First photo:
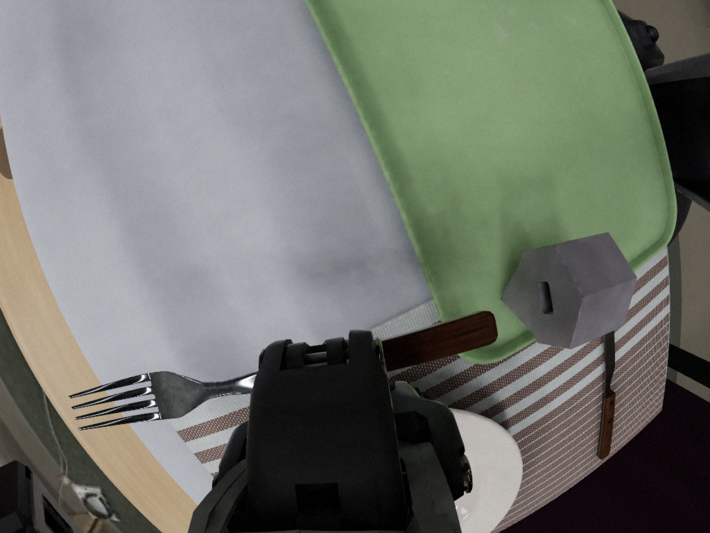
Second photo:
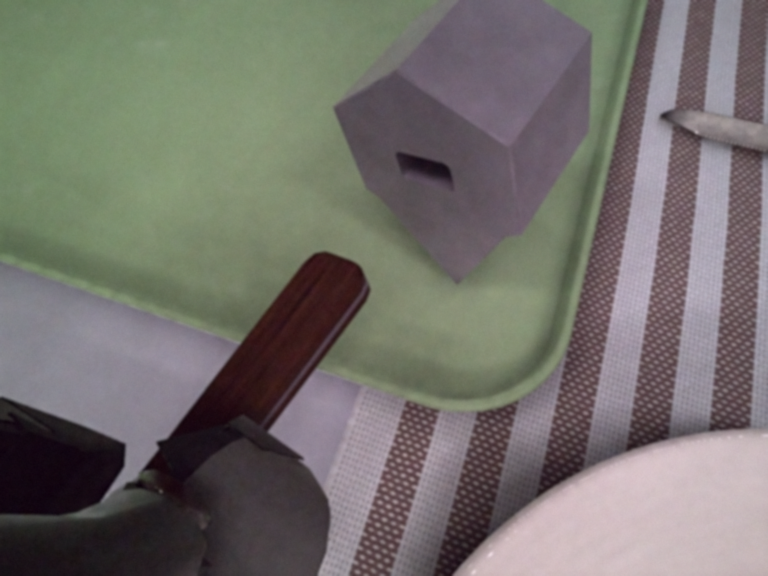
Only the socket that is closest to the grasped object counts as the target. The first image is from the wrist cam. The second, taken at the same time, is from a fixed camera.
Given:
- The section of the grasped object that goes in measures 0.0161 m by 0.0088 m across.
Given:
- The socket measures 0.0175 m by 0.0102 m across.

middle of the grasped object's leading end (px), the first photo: (493, 324)
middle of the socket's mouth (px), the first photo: (545, 298)
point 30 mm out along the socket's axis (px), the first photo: (499, 311)
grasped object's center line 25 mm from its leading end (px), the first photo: (445, 338)
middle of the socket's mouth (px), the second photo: (424, 171)
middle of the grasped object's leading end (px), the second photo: (347, 265)
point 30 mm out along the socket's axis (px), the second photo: (360, 253)
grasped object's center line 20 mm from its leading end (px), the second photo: (295, 334)
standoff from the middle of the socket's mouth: 3.78 cm
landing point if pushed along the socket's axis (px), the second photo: (433, 156)
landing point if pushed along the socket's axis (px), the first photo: (554, 306)
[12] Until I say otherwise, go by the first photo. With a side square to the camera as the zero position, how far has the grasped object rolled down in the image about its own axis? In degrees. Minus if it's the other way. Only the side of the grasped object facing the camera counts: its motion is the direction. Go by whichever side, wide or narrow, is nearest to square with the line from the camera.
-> 11.7
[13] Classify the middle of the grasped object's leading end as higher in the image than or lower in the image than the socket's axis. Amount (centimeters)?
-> 0.54 cm lower
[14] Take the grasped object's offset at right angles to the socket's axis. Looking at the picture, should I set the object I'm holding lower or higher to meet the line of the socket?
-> higher
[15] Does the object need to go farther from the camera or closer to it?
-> Farther from the camera, by 5.8 mm.
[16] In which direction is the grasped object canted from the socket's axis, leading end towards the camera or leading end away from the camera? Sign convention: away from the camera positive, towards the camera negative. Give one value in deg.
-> -0.4
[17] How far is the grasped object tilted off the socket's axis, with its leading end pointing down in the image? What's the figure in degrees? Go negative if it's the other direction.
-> -1.2
